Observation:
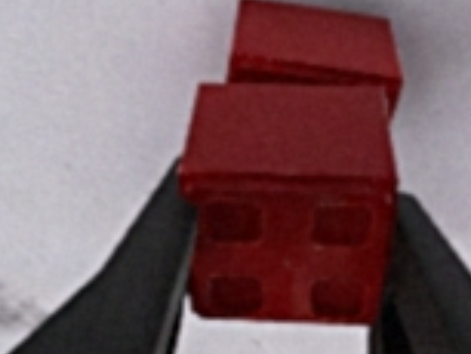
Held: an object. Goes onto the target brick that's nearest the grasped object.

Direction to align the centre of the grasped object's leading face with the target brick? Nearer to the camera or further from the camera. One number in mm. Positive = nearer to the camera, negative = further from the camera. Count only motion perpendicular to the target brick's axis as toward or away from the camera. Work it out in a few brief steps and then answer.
Leading end at [288, 154], target brick at [302, 140]
Gap along the axis ≈ 3.4 mm
Pushed straight on, it lands at [289, 140]
Its miss has a component of 0.0 px further from the camera
Scale that way ≈ 4.26 px/mm
Offset = 0.0 / 4.26 = 0.0 mm
Answer: 0.0

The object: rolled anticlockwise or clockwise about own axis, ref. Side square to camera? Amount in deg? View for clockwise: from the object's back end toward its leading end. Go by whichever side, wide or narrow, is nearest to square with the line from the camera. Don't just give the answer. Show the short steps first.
Across its leading end, its midline runs from [201, 151] to [377, 157]
Square to the camera, that would run from [201, 151] to [377, 157]
So it's rolled about 0°
Answer: 0°

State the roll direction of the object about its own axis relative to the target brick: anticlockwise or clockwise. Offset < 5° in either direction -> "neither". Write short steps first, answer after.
Across its leading end, its midline runs from [201, 151] to [377, 157]
Matched to the target brick, that would run from [201, 141] to [375, 167]
So it's rolled about 9° anticlockwise
Answer: anticlockwise

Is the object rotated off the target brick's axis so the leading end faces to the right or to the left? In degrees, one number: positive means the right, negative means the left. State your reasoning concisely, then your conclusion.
Leading end at [288, 154]
20 mm back along its center line: [286, 256]
If it were straight, that would be at [287, 255]
The difference has a component of 0.1 px to the left
At about 6.78 px/mm, that's 0.1 / 6.78 = 0.0 mm
Its back end leans asin(0.0 / 20) = 0° that way
Answer: 0

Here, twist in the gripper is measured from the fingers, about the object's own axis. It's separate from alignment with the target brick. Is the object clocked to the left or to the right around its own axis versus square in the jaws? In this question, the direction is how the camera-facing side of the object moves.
left
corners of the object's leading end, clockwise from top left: [197, 81], [383, 86], [372, 220], [205, 214]
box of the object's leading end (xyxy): [197, 81, 383, 220]
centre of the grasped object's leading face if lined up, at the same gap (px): [302, 154]
